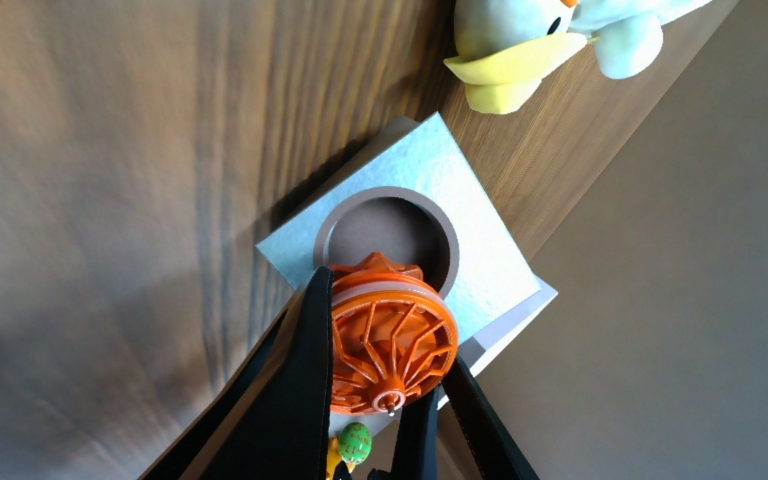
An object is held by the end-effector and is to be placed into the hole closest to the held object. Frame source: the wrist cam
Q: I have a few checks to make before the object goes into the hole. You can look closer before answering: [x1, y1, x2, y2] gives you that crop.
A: [200, 130, 550, 480]
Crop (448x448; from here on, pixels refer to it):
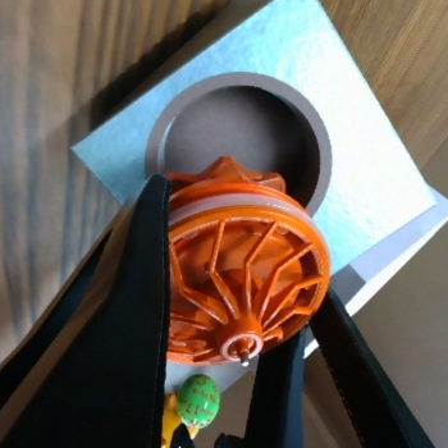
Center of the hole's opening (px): (240, 168)
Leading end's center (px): (217, 230)
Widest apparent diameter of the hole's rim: 164 px
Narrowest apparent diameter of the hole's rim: 157 px
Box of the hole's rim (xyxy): [157, 85, 320, 242]
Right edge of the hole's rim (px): (320, 155)
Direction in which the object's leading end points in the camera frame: [-0.19, -0.40, 0.90]
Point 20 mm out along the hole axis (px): (247, 188)
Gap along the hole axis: 14.1 mm
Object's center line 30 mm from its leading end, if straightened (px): (220, 299)
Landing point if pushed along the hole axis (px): (216, 211)
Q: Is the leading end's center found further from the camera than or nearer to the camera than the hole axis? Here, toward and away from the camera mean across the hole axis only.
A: Further
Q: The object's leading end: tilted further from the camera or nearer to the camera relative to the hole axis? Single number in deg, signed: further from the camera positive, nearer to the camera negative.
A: -13.2
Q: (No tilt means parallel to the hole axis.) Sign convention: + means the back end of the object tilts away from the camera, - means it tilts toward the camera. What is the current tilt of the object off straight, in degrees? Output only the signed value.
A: +13.2
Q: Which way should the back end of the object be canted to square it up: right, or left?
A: It should be canted left.
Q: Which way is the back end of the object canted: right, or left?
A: It's canted right.
